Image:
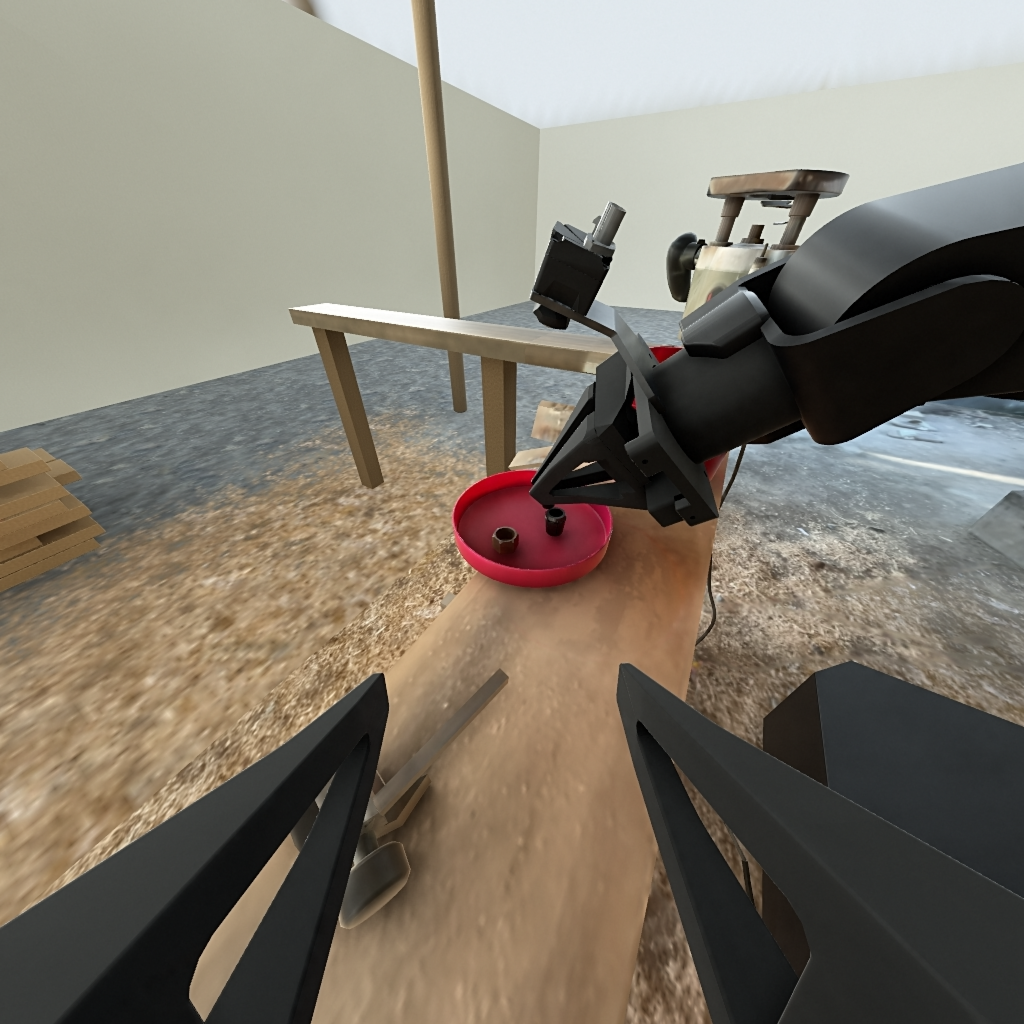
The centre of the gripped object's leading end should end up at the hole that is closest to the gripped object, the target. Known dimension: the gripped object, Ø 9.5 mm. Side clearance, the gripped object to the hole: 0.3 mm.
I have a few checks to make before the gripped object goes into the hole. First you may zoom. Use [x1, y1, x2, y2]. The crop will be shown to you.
[500, 460, 600, 560]
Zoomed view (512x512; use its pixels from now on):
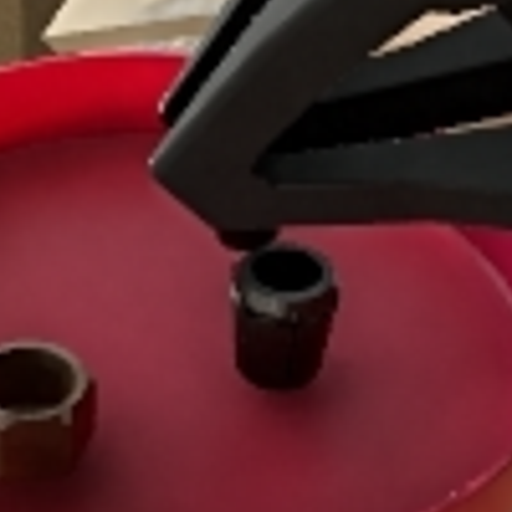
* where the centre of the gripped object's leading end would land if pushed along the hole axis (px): x=247, y=242
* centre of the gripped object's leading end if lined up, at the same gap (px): x=288, y=257
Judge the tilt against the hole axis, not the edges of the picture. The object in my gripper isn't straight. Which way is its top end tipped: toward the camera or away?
Toward the camera.
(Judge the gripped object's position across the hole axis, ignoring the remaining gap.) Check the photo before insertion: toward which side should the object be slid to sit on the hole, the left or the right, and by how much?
The right, 6.0 mm
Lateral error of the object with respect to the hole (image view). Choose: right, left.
Left
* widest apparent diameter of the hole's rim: 71 px
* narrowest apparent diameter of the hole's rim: 44 px
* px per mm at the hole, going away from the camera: 4.3
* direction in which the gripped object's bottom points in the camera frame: [0.24, 0.65, 0.72]
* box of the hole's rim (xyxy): [251, 248, 322, 292]
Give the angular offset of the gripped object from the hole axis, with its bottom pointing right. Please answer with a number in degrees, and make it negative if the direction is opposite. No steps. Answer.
+13
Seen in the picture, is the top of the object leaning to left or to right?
left
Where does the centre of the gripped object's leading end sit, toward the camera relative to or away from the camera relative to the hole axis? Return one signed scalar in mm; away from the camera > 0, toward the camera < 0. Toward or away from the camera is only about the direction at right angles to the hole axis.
+5.8
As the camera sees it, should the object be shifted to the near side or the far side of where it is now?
the near side
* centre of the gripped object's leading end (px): x=249, y=229
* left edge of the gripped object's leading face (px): x=216, y=230
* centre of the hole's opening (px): x=286, y=270
